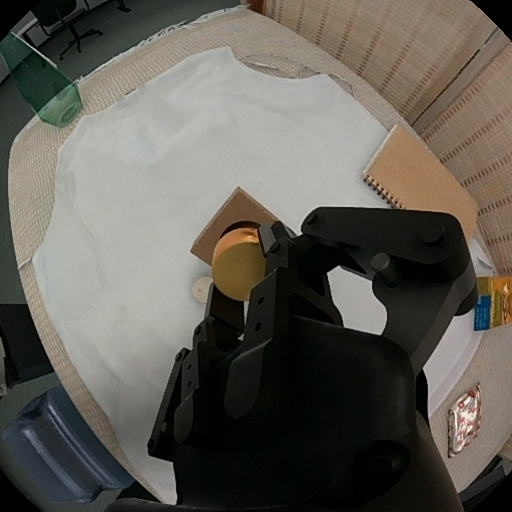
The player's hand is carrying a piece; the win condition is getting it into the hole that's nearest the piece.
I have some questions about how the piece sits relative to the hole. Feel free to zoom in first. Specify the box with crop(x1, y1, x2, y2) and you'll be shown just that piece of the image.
crop(190, 180, 330, 320)
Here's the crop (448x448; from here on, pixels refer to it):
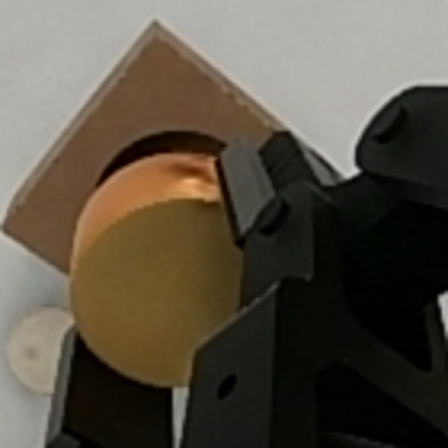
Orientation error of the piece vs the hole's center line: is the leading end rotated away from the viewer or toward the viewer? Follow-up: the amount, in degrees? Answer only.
Toward, 0.2°
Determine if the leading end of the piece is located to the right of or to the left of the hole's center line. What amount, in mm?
Left, 0.7 mm
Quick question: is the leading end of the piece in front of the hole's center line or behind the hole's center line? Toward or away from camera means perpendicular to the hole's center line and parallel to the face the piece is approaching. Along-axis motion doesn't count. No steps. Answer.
In front
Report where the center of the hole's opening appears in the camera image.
(177, 212)
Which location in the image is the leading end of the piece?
(179, 251)
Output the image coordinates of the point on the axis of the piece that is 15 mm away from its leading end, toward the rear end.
(183, 289)
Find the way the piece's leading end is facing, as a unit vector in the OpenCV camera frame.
[-0.09, -0.44, 0.89]
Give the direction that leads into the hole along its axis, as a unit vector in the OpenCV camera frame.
[-0.09, -0.44, 0.89]
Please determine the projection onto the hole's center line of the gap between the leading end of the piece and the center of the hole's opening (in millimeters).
35.0 mm
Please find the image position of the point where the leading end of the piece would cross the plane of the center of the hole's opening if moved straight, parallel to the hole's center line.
(171, 184)
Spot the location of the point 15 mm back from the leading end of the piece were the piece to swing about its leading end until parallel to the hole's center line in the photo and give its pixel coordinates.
(183, 289)
